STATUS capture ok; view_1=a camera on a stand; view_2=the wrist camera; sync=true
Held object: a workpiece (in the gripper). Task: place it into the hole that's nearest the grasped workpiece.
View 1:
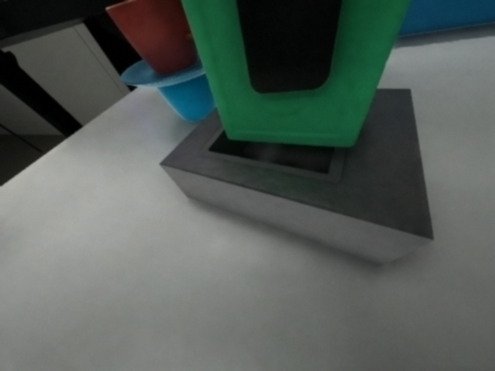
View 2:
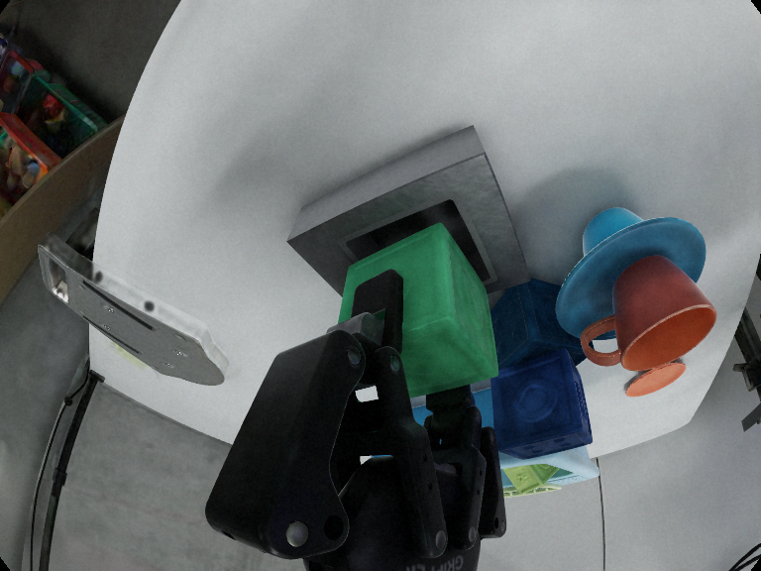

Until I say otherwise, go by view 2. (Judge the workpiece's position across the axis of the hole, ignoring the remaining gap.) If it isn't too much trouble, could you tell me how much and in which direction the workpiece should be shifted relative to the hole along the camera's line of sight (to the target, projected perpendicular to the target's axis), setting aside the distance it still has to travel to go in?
8.9 mm toward the camera
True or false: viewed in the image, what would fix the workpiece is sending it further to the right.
True
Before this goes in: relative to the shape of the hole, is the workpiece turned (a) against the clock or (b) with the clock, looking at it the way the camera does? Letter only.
a
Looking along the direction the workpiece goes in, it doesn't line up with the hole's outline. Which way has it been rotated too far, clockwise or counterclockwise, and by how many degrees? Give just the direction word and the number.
counterclockwise 4.5
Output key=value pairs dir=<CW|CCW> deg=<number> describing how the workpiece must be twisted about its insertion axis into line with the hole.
dir=CW deg=4.5
